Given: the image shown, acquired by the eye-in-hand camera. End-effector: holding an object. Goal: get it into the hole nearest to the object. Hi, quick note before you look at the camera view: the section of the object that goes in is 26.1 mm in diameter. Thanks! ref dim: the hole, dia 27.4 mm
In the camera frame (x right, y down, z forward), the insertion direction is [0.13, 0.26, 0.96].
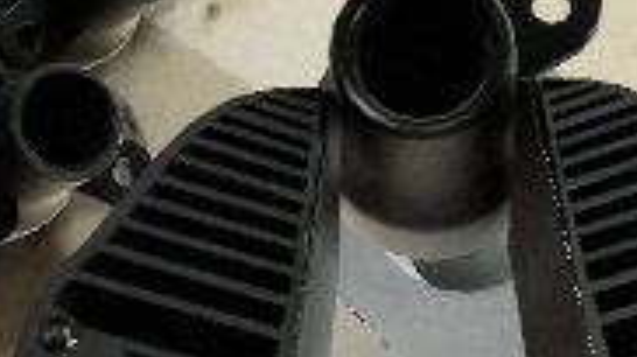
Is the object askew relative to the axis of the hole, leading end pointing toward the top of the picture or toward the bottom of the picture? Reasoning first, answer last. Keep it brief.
Leading end at (430, 151)
30 mm back along its center line: (424, 80)
If it were straight, that would be at (382, 103)
The difference has a component of 22.8 px toward the top of the picture
At about 9.45 px/mm, that's 22.8 / 9.45 = 2.4 mm
Its back end leans asin(2.4 / 30) = 5° that way, so its leading end points toward the bottom of the picture
Answer: down

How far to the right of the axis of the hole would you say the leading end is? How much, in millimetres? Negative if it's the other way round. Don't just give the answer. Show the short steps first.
Leading end at (430, 151), hole at (466, 191)
Gap along the axis ≈ 34.2 mm
Pushed straight in, it lands at (472, 192)
Its miss has a component of 5.4 px to the right
Scale that way ≈ 7.16 px/mm
Offset = 5.4 / 7.16 = 0.8 mm
Answer: 0.8

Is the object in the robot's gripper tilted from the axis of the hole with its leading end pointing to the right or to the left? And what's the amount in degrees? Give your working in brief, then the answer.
Leading end at (430, 151)
30 mm back along its center line: (424, 80)
If it were straight, that would be at (382, 103)
The difference has a component of 41.2 px to the right
At about 9.47 px/mm, that's 41.2 / 9.47 = 4.4 mm
Its back end leans asin(4.4 / 30) = 8° that way, so its leading end points to the left
Answer: left, 8 deg

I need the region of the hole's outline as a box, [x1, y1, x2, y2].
[369, 94, 565, 291]

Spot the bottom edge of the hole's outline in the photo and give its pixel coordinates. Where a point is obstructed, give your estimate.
(466, 293)

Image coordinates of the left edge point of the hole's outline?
(368, 193)

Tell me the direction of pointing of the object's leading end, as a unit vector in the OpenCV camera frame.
[-0.01, 0.34, 0.94]
